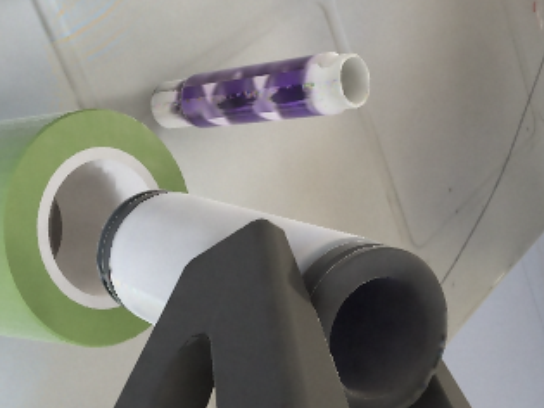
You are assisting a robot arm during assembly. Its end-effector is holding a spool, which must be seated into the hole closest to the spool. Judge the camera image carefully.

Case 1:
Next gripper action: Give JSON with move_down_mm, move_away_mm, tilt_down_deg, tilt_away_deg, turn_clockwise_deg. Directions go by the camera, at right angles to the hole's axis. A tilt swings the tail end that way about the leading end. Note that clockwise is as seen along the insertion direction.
{"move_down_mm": -3.7, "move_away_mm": 0.5, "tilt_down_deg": -8, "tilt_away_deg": 14, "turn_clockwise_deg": 0}
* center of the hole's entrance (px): [106, 228]
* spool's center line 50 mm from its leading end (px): [343, 323]
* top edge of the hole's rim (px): [106, 159]
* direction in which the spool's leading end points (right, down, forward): [-0.52, -0.15, 0.84]

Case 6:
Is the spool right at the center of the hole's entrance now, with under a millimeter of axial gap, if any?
no
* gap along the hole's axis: 13 mm
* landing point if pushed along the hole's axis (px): [103, 250]
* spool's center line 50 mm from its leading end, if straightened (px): [421, 258]
